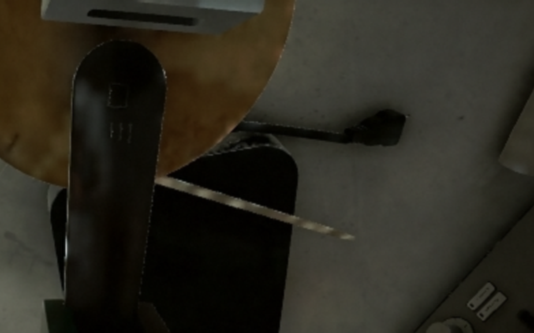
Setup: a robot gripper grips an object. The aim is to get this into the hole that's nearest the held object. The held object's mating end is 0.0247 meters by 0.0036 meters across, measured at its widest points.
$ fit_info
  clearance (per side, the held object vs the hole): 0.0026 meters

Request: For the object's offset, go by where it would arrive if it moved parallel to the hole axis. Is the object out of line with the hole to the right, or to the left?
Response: left
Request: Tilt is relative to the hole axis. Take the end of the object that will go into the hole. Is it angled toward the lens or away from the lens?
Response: Away from the lens
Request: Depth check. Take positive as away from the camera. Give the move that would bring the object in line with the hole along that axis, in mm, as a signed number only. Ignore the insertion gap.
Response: +2.3
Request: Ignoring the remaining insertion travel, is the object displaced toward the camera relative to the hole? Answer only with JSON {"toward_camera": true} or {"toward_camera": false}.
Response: {"toward_camera": true}
